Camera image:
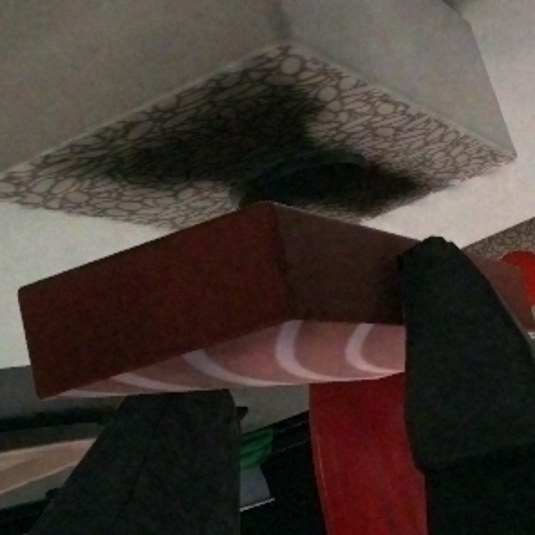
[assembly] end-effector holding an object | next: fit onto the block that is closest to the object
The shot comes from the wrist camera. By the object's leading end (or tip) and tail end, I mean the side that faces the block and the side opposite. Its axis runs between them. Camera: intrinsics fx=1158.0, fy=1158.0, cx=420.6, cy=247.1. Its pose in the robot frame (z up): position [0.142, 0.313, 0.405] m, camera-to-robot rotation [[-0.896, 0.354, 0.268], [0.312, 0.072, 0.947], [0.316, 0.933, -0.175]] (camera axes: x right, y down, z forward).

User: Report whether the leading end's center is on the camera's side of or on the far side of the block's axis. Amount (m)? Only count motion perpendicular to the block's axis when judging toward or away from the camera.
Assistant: 0.0000 m

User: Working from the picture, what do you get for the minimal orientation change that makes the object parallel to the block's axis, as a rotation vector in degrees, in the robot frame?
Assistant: [-1, -4, 0]

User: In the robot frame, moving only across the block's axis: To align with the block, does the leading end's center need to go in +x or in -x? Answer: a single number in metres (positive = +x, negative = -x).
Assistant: 0.0000

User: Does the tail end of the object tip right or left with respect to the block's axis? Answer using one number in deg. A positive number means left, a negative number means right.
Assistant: 4

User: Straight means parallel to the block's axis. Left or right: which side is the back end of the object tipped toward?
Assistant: Left

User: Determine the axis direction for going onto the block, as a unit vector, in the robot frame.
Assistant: [0.00, 0.00, -1.00]

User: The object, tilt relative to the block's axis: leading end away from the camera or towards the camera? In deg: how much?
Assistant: 0 degrees

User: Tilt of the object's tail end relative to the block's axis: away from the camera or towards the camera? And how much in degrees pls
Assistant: 0 degrees

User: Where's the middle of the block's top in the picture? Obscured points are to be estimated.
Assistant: (300, 187)

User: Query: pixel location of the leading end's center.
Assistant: (328, 274)

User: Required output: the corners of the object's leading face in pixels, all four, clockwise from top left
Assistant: (6, 289), (266, 197), (520, 264), (360, 314)

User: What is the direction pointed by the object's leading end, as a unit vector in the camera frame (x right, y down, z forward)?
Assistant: [-0.25, -0.95, 0.17]

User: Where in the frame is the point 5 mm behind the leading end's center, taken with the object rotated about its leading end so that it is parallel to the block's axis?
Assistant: (342, 316)

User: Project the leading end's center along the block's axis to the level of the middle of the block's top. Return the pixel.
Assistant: (300, 188)
